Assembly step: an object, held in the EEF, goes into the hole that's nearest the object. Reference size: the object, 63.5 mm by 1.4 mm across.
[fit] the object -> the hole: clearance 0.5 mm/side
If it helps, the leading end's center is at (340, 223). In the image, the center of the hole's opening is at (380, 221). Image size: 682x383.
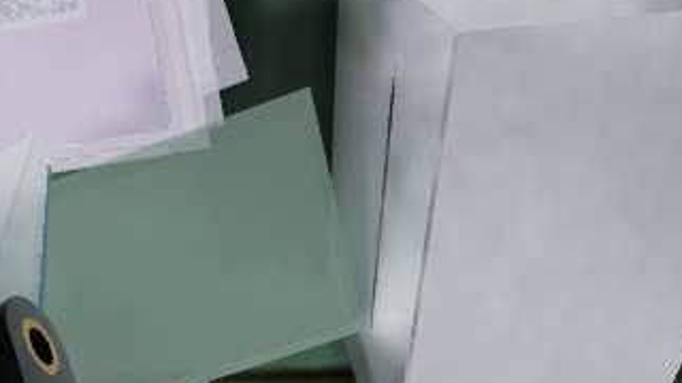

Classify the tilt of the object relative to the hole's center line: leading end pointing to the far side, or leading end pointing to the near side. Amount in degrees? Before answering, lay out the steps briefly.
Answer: If it were straight, the object would be seen about 80° from end-on
It's seen about 80° from end-on
Its tail end leans 80 - 80 = 0°
Final answer: 0 deg
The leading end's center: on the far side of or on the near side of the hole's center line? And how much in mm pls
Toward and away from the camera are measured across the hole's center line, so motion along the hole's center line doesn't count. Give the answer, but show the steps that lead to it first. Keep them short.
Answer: Leading end at (340, 223), hole at (380, 221)
Gap along the axis ≈ 7.3 mm
Pushed straight in, it lands at (374, 221)
Its miss has a component of 6.0 px to the far side
Scale that way ≈ 1.12 px/mm
Offset = 6.0 / 1.12 = 5.4 mm
Final answer: 5.4 mm to the far side
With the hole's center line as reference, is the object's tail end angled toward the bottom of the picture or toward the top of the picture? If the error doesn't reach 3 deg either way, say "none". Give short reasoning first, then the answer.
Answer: Leading end at (340, 223)
50 mm back along its center line: (126, 297)
If it were straight, that would be at (113, 240)
The difference has a component of 57.8 px toward the bottom of the picture
At about 4.45 px/mm, that's 57.8 / 4.45 = 13.0 mm
Its tail end leans asin(13.0 / 50) = 15° that way, so its leading end points toward the top of the picture
Final answer: down
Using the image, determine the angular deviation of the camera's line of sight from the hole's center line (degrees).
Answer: 77
